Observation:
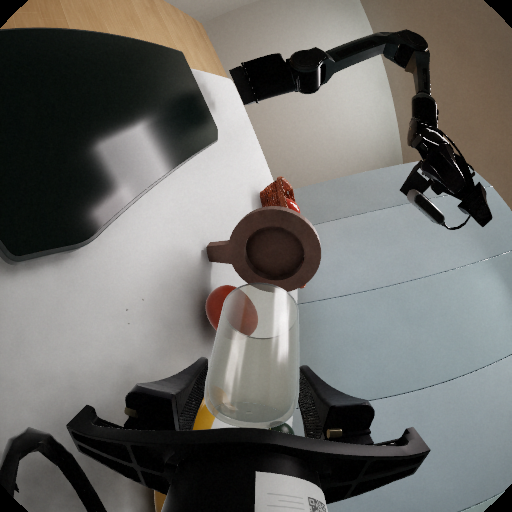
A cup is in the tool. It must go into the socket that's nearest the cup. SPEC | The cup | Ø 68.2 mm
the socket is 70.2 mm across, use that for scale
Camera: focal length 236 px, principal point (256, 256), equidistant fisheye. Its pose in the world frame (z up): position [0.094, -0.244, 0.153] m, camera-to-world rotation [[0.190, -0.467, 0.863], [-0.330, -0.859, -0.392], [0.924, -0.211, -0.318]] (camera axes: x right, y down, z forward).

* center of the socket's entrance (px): (273, 255)
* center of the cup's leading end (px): (260, 313)
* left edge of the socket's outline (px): (244, 247)
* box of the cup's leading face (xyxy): [222, 282, 298, 338]
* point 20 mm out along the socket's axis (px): (271, 263)
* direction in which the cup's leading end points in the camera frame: [0.08, -0.47, 0.88]
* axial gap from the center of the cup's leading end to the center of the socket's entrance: 83.3 mm
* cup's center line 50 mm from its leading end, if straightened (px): (248, 357)
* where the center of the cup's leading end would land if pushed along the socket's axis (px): (272, 266)
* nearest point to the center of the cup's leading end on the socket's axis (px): (261, 300)

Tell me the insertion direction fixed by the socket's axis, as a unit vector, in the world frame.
[1.00, 0.00, 0.00]

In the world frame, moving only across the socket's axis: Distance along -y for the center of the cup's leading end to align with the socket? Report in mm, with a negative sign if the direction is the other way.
-14.2

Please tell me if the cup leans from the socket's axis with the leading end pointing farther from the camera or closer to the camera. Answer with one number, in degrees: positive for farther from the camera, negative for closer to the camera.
1.5

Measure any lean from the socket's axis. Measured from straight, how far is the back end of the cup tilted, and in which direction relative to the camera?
1.5°, toward the camera

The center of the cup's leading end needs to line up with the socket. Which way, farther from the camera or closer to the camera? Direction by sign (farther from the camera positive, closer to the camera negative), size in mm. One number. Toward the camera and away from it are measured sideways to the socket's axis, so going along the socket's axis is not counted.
-15.1

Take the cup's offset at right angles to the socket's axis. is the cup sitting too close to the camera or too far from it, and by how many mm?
too far from the camera, 15.1 mm

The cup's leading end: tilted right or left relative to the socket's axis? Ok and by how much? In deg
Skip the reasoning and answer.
left, 6.1 degrees

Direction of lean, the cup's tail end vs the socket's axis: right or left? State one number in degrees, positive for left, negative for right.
-6.1

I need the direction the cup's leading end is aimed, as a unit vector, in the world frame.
[0.99, 0.03, -0.10]
